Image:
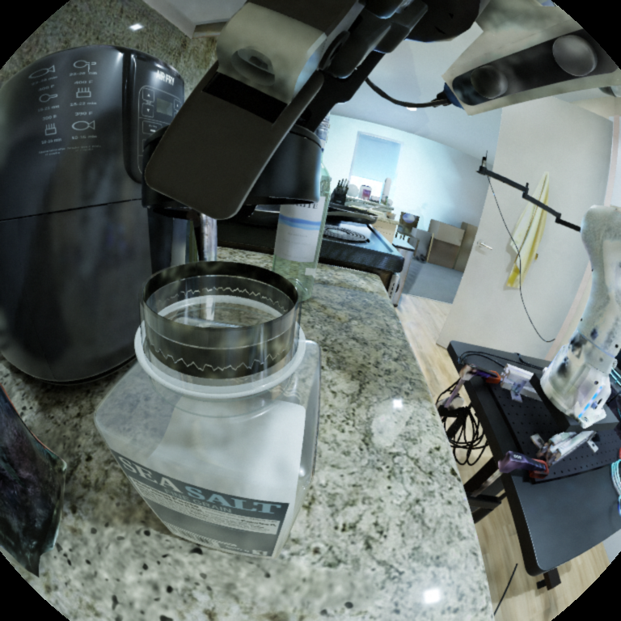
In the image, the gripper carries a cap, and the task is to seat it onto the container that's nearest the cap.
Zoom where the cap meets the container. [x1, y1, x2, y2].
[80, 110, 360, 390]
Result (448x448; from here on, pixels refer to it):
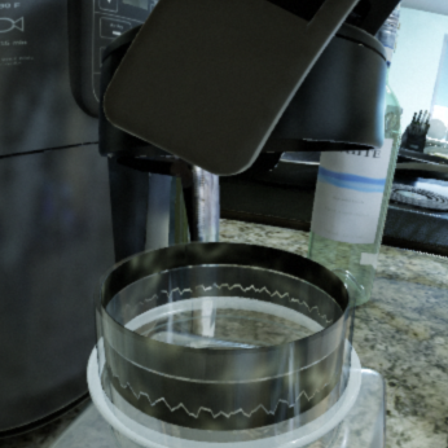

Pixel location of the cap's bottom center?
x=241, y=148

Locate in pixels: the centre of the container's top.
x=225, y=282

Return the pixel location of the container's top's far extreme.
x=227, y=240

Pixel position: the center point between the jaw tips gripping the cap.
x=210, y=167

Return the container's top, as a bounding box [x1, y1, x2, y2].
[93, 240, 356, 354]

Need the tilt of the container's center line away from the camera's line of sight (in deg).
66 deg

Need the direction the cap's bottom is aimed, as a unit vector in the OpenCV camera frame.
[-0.04, 0.94, 0.34]

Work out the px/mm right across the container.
5.4

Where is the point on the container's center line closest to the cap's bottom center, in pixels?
x=233, y=155

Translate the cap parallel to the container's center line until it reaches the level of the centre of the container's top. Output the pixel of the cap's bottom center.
x=232, y=258

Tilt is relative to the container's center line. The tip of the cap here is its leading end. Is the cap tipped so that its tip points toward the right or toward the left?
Its tip points toward the right.

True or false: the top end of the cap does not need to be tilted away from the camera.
True

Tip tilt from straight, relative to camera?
9° toward the camera.

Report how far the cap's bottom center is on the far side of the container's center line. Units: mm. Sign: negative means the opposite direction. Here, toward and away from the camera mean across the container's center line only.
13
